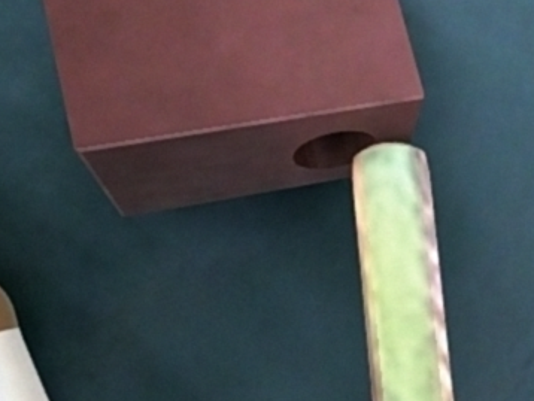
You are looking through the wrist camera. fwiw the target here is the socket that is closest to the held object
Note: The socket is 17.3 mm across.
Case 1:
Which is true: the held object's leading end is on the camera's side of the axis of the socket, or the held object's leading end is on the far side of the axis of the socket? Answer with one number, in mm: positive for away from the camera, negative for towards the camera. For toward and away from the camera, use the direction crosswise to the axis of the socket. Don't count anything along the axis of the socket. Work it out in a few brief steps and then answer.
Leading end at (388, 152), socket at (335, 150)
Gap along the axis ≈ 3.8 mm
Pushed straight in, it lands at (384, 135)
Its miss has a component of 3.5 px towards the camera
Scale that way ≈ 2.0 px/mm
Offset = 3.5 / 2.0 = 1.8 mm
=> -1.8
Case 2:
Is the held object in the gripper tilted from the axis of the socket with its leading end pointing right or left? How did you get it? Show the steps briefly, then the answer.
Leading end at (388, 152)
30 mm back along its center line: (403, 298)
If it were straight, that would be at (426, 293)
The difference has a component of 23.6 px left
At about 5.06 px/mm, that's 23.6 / 5.06 = 4.7 mm
Its tail end leans asin(4.7 / 30) = 9° that way, so its leading end points right
=> Right
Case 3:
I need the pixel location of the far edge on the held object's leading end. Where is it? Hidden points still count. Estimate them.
(391, 164)
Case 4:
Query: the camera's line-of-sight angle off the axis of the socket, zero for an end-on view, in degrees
67 degrees
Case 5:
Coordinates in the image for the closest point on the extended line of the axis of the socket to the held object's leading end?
(339, 167)
